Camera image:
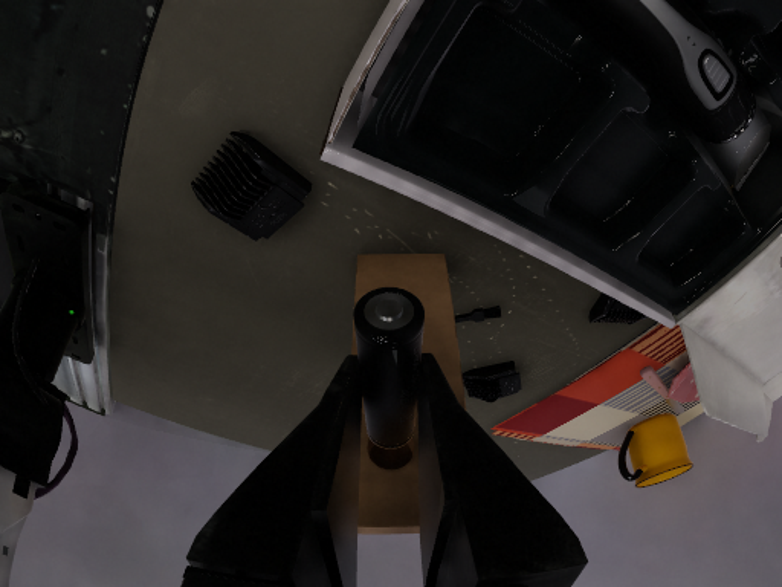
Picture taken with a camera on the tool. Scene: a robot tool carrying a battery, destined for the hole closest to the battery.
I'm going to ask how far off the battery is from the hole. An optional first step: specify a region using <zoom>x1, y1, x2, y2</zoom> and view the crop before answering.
<zoom>250, 300, 470, 520</zoom>
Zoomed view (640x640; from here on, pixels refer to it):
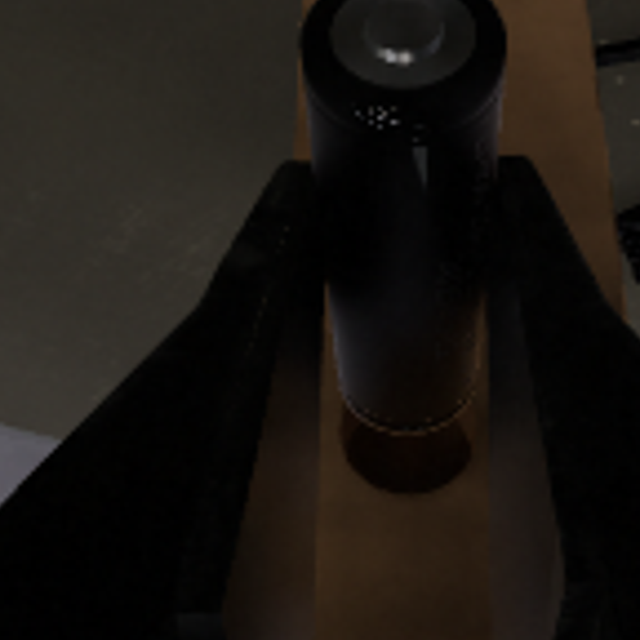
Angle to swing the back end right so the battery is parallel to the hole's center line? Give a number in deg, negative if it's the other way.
+0.1
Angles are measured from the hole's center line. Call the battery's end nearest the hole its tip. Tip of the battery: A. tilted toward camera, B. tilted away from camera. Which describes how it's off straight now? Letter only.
A
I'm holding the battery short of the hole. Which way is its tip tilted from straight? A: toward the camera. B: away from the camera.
A
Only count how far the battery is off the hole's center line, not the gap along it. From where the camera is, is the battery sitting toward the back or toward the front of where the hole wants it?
back
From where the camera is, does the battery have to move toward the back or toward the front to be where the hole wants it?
front
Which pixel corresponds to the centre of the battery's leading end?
(407, 374)
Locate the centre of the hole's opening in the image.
(408, 429)
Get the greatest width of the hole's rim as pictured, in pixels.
138
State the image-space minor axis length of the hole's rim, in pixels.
128
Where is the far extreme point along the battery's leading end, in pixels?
(407, 314)
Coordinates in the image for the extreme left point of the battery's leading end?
(338, 374)
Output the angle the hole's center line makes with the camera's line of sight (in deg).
19.3
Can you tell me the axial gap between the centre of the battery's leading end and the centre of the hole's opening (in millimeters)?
17.6
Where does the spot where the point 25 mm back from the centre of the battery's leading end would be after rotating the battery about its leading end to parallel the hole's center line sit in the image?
(406, 292)
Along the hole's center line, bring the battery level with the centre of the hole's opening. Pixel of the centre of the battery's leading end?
(408, 418)
